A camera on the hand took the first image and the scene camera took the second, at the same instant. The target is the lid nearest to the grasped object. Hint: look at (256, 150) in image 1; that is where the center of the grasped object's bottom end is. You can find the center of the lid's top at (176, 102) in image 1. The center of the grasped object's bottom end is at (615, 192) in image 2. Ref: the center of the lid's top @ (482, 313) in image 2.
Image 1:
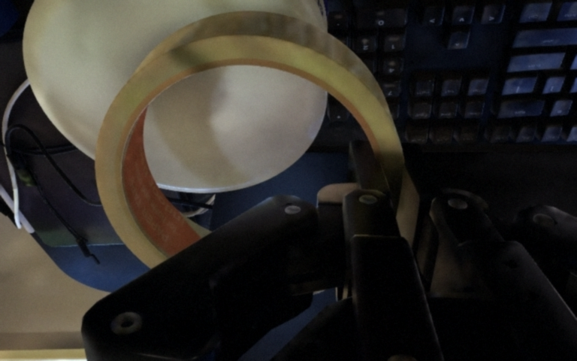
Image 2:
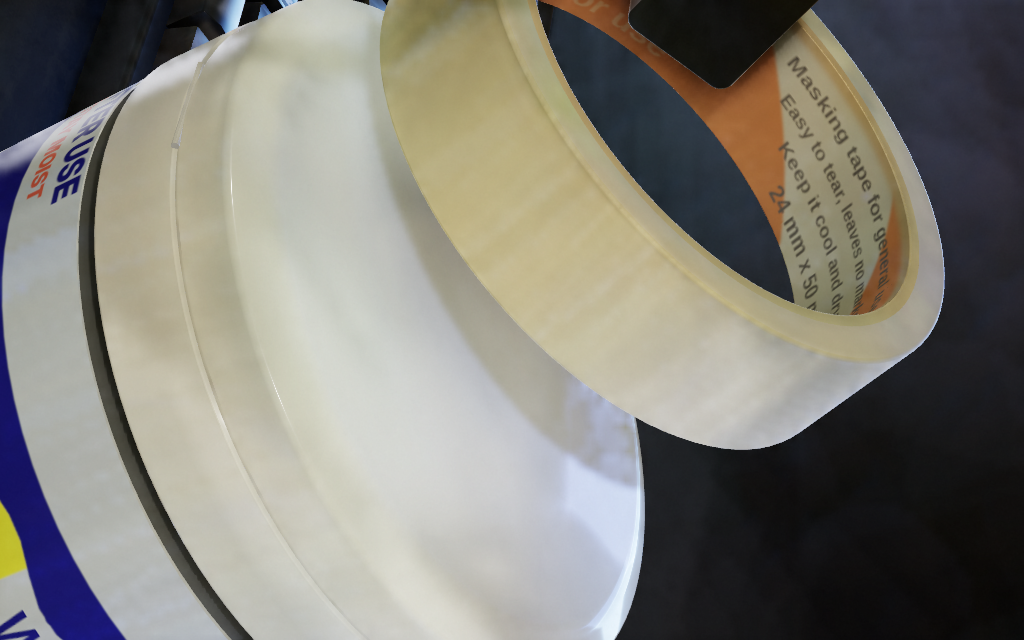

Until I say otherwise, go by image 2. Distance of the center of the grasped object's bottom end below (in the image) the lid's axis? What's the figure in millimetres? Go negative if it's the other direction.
-9.0
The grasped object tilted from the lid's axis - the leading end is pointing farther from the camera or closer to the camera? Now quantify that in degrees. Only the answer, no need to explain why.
farther, 8°
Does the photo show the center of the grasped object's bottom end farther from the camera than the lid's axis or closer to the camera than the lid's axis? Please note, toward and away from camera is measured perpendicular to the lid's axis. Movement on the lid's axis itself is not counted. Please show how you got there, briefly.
Image 2: leading end at (615, 192), lid at (482, 313)
Image 1: leading end at (256, 150), lid at (176, 102)
Let g be the gap along the axis, d the offset away from image 2's camera, and s the offset downward in image 2
s ≈ -9.0 mm
In image 2 it looks 26.3 mm out along the axis: 0.89 g + 0.45 d + 0.01 s = 26.3
In image 1 it looks 30.0 mm across the axis (right is positive): 0.98 d - 0.18 s = 30.0
Solving: g = 15.0 mm, d = 29.0 mm
Answer: farther
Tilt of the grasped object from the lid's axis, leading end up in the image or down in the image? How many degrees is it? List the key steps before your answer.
Leading end at (615, 192)
20 mm back along its center line: (703, 117)
If it were straight, that would be at (727, 144)
The difference has a component of 33.7 px up in the image
At about 6.62 px/mm, that's 33.7 / 6.62 = 5.1 mm
Its back end leans asin(5.1 / 20) = 15° that way, so its leading end points down in the image
Answer: down, 15°
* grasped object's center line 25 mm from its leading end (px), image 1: (250, 189)
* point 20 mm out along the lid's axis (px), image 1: (164, 142)
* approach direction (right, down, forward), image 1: [0.05, -0.74, 0.67]
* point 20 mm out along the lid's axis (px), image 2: (596, 265)
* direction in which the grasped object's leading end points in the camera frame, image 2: [-0.64, 0.54, 0.55]
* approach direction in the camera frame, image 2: [-0.83, 0.34, 0.44]
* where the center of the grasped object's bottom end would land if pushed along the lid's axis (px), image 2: (535, 226)
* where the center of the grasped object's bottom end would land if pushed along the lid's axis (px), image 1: (260, 121)
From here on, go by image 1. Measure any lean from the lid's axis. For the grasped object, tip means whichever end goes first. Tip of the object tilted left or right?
Right
